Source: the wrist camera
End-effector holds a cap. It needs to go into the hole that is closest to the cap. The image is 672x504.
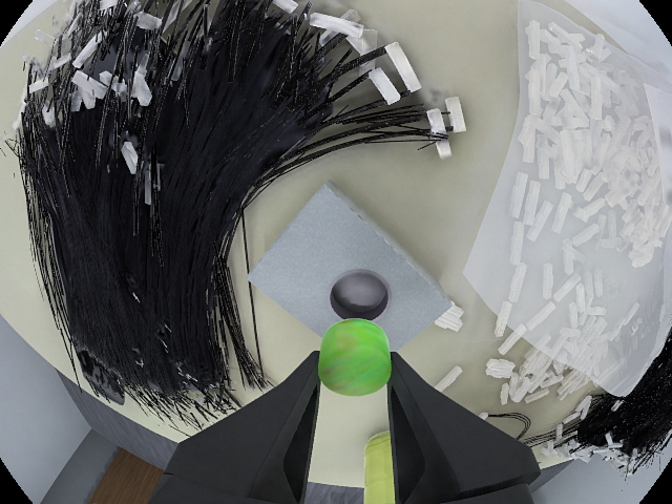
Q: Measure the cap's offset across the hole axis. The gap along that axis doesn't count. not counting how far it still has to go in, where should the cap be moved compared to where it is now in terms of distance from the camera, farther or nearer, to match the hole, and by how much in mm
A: nearer, 5.9 mm

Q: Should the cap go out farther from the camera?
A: No

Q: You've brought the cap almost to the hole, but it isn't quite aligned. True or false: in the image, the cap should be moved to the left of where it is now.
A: False

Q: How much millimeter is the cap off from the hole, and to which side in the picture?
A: 2.3 mm to the left

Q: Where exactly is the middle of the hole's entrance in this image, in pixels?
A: [359, 299]

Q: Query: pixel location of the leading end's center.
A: [354, 344]

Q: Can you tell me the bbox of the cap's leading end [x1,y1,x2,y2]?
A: [321, 317, 388, 367]

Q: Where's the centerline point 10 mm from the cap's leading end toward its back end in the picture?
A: [354, 359]

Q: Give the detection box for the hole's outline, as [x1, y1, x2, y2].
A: [330, 272, 388, 323]

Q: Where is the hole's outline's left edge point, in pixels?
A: [329, 299]

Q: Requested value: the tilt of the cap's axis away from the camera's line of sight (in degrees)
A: 41

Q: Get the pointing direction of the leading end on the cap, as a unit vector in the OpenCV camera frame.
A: [0.06, -0.36, 0.93]

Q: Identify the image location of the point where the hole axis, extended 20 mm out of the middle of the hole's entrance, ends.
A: [359, 319]

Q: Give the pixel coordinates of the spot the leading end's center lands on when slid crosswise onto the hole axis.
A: [359, 334]

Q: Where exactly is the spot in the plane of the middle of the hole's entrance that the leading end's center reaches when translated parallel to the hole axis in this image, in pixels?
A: [354, 308]

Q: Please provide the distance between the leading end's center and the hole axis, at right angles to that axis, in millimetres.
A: 6.3
